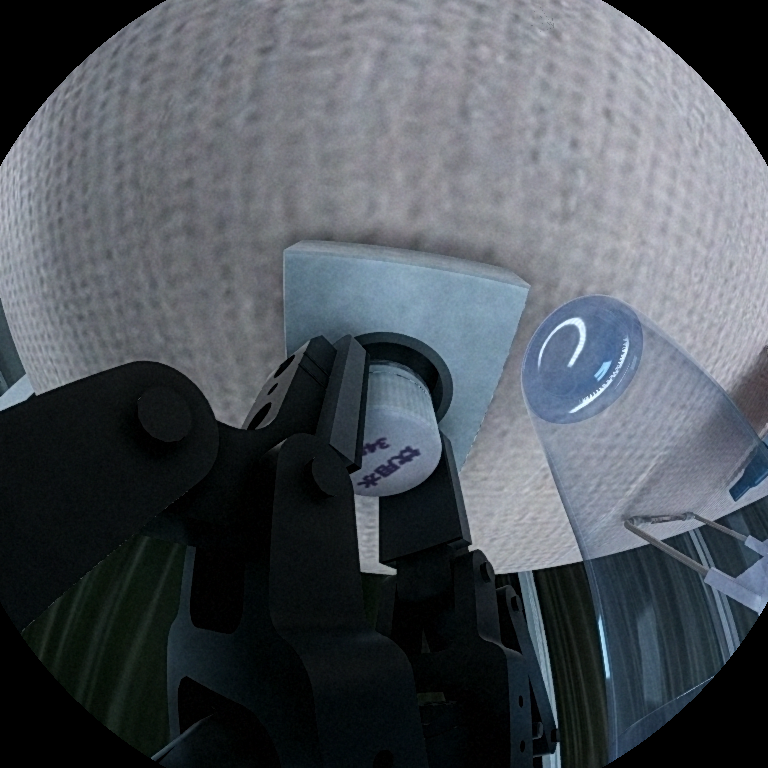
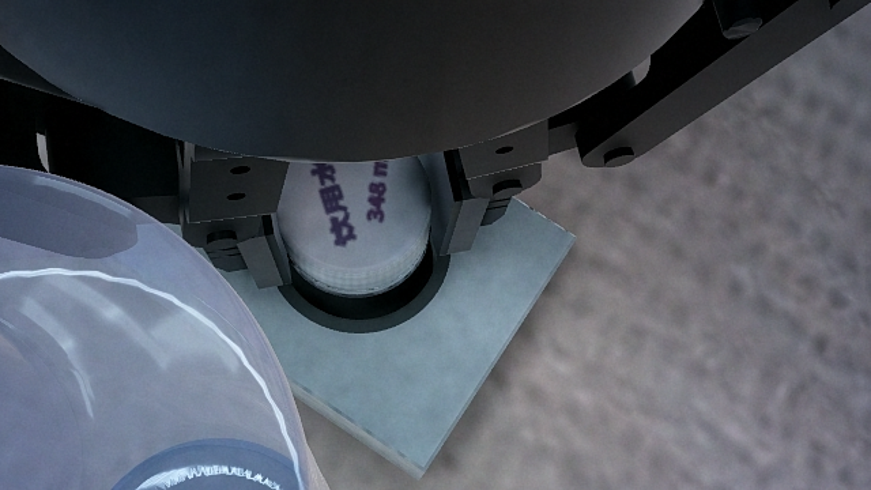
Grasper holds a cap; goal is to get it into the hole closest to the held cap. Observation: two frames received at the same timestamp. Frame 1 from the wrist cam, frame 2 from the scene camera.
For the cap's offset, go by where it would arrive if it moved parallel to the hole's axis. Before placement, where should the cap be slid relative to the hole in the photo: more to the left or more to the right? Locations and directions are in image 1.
It should be slid more to the right.

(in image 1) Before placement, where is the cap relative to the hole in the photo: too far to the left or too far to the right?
It's too far to the left.

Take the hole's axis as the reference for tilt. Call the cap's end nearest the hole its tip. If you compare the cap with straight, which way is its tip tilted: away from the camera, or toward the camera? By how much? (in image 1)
Away from the camera, 2 degrees

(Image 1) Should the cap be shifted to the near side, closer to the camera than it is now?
Yes

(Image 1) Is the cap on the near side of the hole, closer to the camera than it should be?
No

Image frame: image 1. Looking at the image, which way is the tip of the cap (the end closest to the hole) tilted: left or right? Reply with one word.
left
